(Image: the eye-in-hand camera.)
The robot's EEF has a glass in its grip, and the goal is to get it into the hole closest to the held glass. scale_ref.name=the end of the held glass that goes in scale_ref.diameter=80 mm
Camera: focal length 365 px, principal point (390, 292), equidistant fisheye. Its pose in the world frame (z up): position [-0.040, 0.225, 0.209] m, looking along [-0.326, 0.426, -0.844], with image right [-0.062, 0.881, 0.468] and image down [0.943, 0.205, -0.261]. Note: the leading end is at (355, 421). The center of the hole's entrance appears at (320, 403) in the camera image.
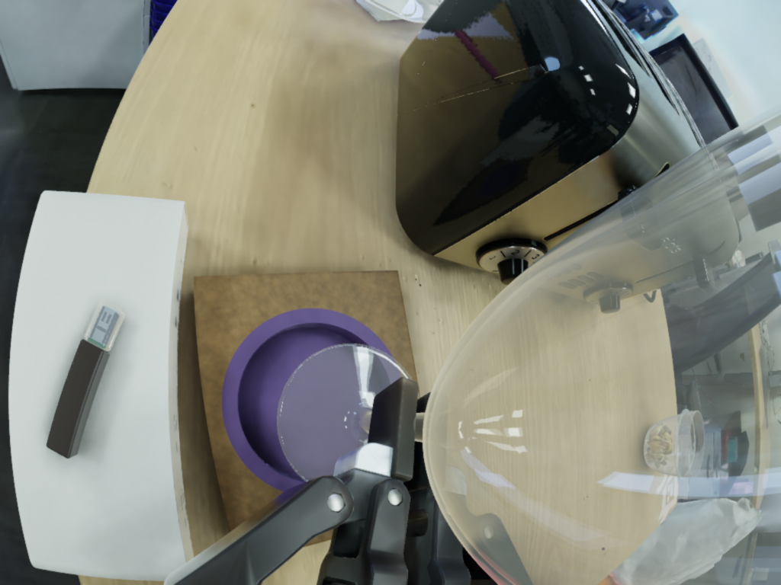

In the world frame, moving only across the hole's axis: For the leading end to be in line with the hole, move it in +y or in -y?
-y
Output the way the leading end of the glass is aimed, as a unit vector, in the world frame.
[0.01, 0.01, -1.00]
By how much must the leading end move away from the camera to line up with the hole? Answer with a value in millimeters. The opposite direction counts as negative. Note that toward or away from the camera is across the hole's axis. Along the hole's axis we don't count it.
-17.0
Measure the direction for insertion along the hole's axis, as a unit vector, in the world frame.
[0.00, 0.00, -1.00]
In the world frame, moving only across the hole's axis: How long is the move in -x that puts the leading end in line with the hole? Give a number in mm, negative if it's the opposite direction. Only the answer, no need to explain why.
7.5
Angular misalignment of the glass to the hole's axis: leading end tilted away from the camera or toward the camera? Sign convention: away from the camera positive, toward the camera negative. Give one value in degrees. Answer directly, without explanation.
1
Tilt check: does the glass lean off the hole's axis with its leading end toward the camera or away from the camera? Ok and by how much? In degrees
1 degree away
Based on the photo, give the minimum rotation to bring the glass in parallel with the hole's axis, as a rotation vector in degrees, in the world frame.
[-1, 1, 0]
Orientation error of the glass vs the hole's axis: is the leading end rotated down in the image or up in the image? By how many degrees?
1 degree down
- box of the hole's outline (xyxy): [238, 323, 393, 483]
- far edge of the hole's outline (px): (392, 411)
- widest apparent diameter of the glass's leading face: 153 px
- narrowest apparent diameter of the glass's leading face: 145 px
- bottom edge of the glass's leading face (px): (348, 496)
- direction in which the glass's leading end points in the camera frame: [-0.46, 0.27, 0.85]
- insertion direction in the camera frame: [-0.47, 0.26, 0.84]
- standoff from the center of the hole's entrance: 7.4 mm
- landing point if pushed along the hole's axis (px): (349, 420)
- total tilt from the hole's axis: 1 degree
